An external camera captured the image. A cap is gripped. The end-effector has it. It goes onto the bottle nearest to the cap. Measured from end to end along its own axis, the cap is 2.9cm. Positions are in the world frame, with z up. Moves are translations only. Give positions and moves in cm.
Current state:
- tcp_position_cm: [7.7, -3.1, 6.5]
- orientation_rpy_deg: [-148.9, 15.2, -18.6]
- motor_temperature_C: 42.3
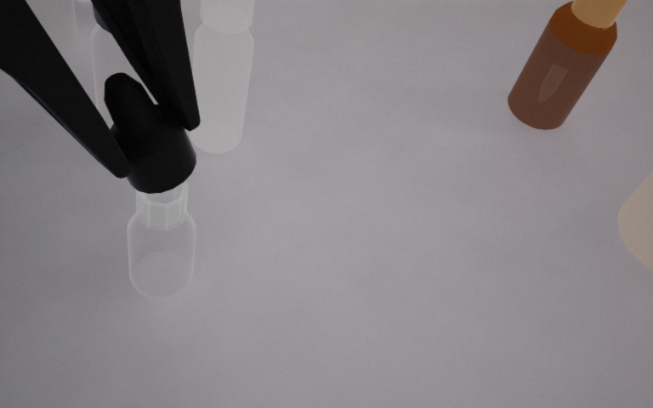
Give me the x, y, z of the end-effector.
[7.7, -3.1, 6.5]
